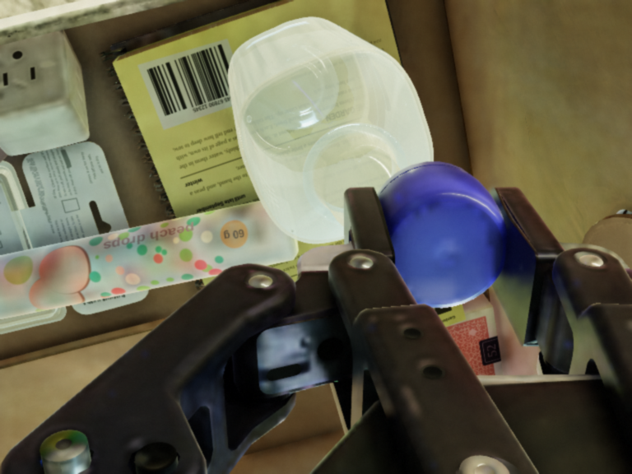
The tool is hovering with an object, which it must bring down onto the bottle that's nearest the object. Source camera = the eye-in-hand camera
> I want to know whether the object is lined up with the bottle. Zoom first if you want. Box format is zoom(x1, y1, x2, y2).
zoom(290, 80, 530, 320)
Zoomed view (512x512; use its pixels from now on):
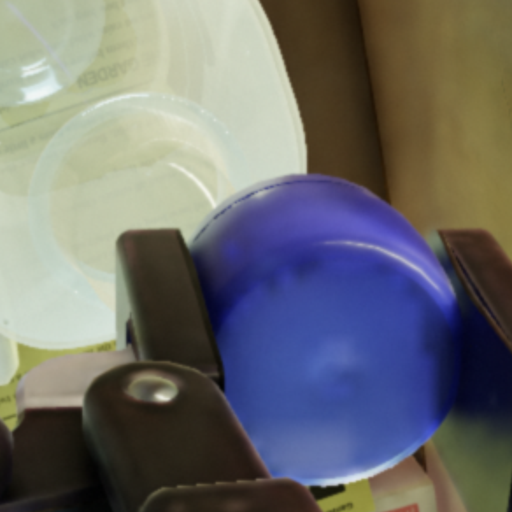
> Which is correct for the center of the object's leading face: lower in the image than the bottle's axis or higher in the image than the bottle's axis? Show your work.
Leading end at (294, 287), bottle at (168, 246)
Gap along the axis ≈ 28.1 mm
Pushed straight on, it lands at (233, 214)
Its miss has a component of 29.6 px up in the image
Scale that way ≈ 7.15 px/mm
Offset = 29.6 / 7.15 = 4.1 mm
=> Higher
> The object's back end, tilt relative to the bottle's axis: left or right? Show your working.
Leading end at (294, 287)
20 mm back along its center line: (327, 365)
If it were straight, that would be at (349, 354)
The difference has a component of 20.3 px left
At about 9.34 px/mm, that's 20.3 / 9.34 = 2.2 mm
Its back end leans asin(2.2 / 20) = 6° that way, so its leading end points right
=> Left
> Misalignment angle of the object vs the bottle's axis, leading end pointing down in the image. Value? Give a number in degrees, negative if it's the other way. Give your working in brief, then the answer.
Leading end at (294, 287)
20 mm back along its center line: (327, 365)
If it were straight, that would be at (349, 354)
The difference has a component of 10.5 px down in the image
At about 8.91 px/mm, that's 10.5 / 8.91 = 1.2 mm
Its back end leans asin(1.2 / 20) = 3° that way, so its leading end points up in the image
=> -3
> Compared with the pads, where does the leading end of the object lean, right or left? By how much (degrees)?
1 deg left
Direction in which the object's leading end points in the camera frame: [-0.03, -0.43, 0.90]
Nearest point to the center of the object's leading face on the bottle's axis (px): (218, 324)
